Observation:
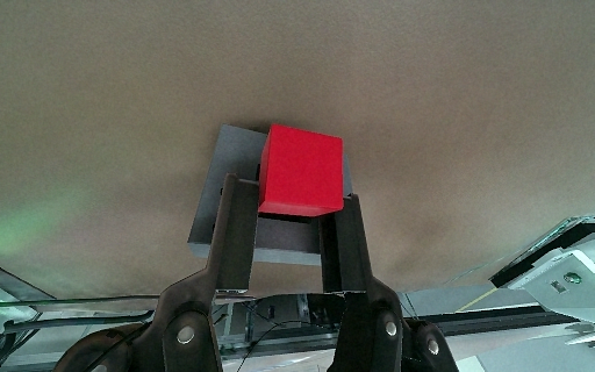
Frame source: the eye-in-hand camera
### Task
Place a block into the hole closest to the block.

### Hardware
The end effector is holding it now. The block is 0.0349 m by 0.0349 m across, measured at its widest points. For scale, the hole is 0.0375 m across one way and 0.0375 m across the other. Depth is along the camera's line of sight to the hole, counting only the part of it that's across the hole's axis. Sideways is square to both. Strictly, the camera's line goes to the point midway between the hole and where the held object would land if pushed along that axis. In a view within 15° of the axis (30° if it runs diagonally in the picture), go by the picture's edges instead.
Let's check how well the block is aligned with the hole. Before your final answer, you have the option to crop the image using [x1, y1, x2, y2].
[210, 100, 360, 250]
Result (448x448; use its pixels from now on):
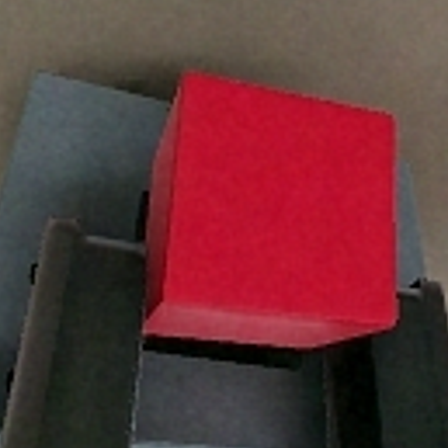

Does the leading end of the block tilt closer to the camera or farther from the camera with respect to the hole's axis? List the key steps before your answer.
Leading end at (232, 254)
30 mm back along its center line: (281, 207)
If it were straight, that would be at (286, 162)
The difference has a component of 36.4 px closer to the camera
At about 4.79 px/mm, that's 36.4 / 4.79 = 7.6 mm
Its tail end leans asin(7.6 / 30) = 15° that way, so its leading end points farther from the camera
Answer: Farther

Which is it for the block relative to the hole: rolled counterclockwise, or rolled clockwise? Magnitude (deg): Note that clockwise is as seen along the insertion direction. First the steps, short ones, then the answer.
Across its leading end, its midline runs from (144, 243) to (313, 265)
Matched to the hole, that would run from (144, 239) to (313, 268)
So it's rolled about 2° counterclockwise
Answer: 2 degrees counterclockwise

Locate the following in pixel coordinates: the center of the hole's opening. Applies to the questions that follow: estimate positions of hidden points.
(218, 277)

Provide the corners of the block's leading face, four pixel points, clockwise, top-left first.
(153, 159), (316, 187), (311, 349), (134, 333)

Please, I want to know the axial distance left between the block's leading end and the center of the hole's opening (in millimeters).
10.7

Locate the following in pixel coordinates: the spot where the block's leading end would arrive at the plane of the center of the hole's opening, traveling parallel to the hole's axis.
(218, 279)

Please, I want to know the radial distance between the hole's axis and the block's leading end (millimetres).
0.5
